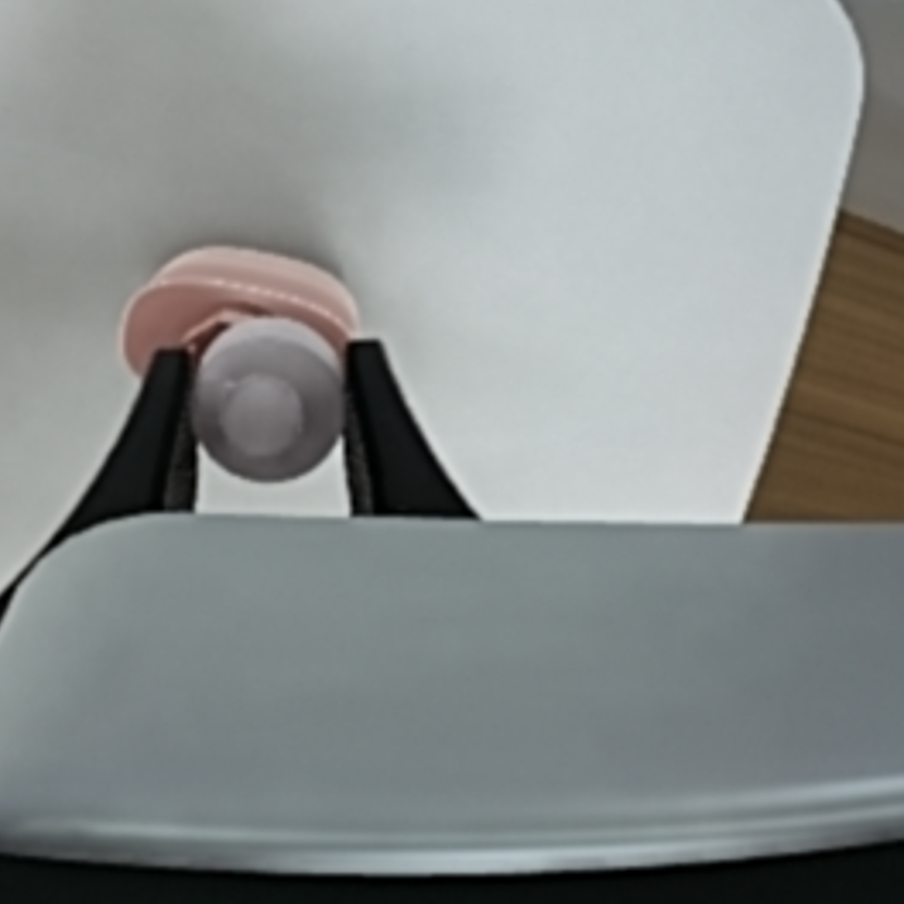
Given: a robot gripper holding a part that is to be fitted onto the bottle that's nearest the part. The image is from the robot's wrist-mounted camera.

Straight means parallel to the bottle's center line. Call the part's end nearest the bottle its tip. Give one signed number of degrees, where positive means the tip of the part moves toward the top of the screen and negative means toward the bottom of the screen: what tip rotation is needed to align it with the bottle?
-6
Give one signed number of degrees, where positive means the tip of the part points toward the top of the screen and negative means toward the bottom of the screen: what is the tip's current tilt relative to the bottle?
6
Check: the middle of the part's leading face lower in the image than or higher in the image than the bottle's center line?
Lower
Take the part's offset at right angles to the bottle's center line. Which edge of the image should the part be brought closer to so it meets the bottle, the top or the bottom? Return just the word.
top
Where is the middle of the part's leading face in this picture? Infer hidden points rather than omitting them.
(270, 385)
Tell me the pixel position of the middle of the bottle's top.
(228, 376)
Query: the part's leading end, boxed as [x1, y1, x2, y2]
[198, 315, 343, 453]
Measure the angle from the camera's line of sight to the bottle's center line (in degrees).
13°
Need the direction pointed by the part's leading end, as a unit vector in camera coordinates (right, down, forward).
[0.03, -0.36, 0.93]
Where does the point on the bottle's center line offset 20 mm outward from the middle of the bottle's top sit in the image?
(217, 402)
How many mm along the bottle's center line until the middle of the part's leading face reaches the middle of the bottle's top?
Unclear when looking along the axis: roughly 0 to 16 mm. A look from the side would settle it.
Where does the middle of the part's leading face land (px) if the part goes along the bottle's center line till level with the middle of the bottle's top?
(271, 382)
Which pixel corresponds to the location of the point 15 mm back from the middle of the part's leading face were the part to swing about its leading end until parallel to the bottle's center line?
(266, 405)
